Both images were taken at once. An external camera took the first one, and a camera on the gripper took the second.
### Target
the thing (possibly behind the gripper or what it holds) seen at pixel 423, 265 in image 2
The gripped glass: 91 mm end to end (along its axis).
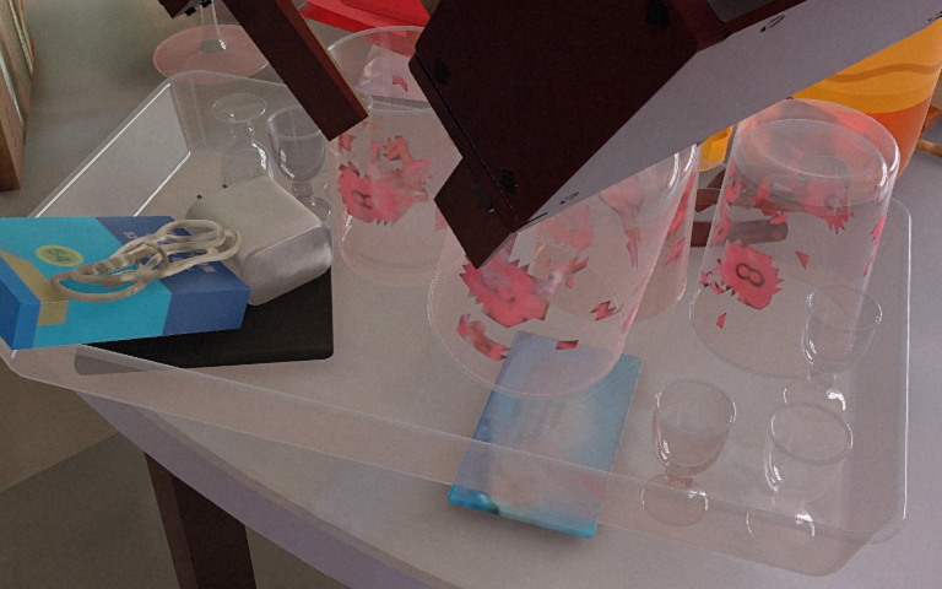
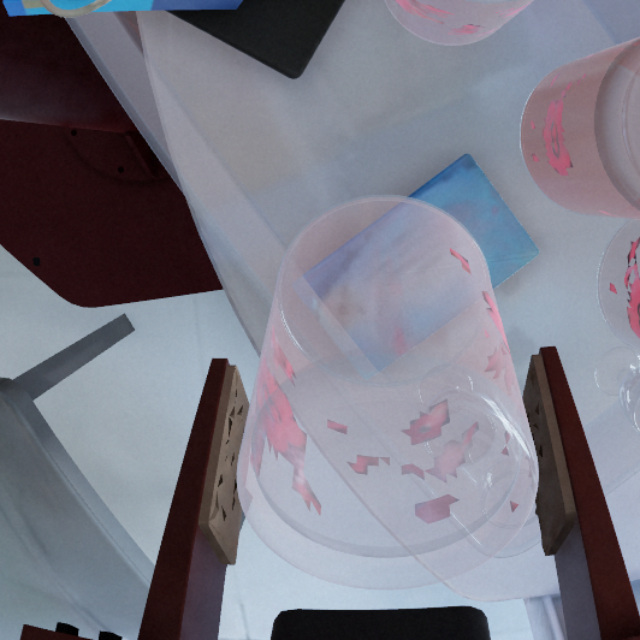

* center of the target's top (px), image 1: (553, 416)
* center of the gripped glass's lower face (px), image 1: (527, 314)
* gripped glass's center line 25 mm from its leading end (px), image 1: (543, 268)
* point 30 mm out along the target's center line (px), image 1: (559, 359)
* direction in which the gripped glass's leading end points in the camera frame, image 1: [-0.17, 0.59, 0.79]
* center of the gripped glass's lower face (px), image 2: (383, 296)
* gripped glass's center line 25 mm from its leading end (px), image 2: (384, 336)
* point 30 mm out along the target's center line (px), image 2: (429, 278)
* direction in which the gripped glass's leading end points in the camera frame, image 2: [-0.01, -0.27, 0.96]
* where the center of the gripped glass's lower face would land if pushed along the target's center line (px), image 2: (382, 265)
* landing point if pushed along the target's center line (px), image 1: (518, 436)

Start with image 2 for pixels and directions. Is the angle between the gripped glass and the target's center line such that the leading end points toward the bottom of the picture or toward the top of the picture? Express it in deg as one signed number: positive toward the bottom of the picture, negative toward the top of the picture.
-14.6

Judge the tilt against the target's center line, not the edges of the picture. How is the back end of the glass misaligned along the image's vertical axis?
Tilted down

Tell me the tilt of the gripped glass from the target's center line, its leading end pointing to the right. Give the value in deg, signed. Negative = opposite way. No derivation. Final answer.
-0.1

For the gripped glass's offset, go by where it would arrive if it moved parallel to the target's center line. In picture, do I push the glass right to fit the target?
Yes

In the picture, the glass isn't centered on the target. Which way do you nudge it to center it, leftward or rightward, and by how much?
Rightward, 17 mm

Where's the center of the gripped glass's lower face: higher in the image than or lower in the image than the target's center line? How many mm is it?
0 mm

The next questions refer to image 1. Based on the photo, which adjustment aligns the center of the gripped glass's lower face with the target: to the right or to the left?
right

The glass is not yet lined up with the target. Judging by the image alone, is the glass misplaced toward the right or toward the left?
Toward the left

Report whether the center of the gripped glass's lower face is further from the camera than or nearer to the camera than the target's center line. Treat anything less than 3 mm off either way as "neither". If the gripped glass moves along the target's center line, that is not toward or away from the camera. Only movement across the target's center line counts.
nearer

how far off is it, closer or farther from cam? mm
closer, 11 mm
